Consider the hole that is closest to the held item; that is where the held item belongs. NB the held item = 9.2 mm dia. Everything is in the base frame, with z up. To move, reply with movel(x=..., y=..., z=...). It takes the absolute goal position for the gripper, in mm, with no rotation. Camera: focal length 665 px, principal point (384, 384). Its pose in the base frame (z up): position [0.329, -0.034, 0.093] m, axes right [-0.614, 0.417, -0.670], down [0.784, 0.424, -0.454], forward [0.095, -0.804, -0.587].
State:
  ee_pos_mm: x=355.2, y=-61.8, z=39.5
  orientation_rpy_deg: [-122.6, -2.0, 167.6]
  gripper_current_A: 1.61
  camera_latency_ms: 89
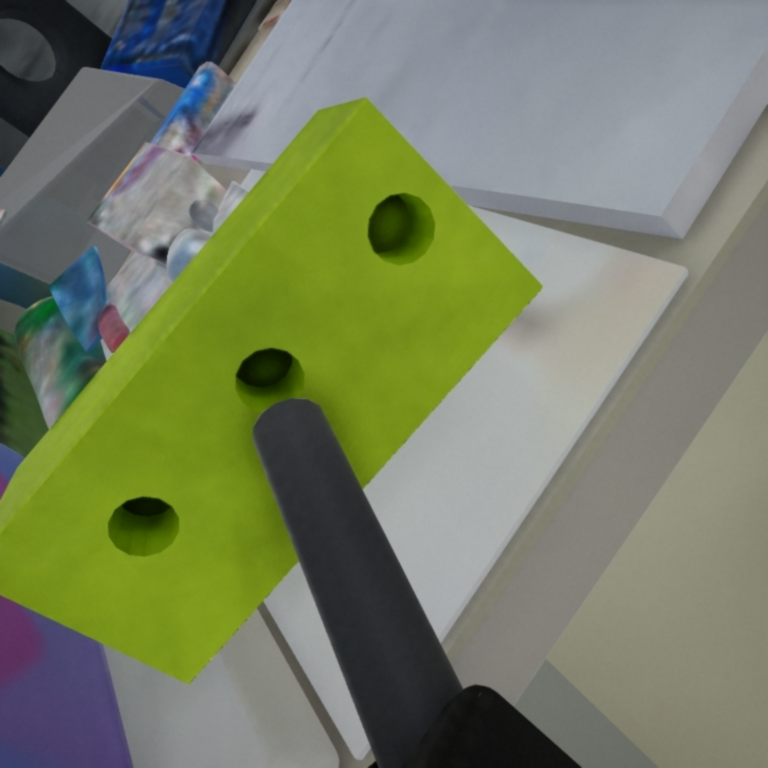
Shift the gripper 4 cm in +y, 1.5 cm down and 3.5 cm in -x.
movel(x=320.2, y=-21.8, z=24.5)
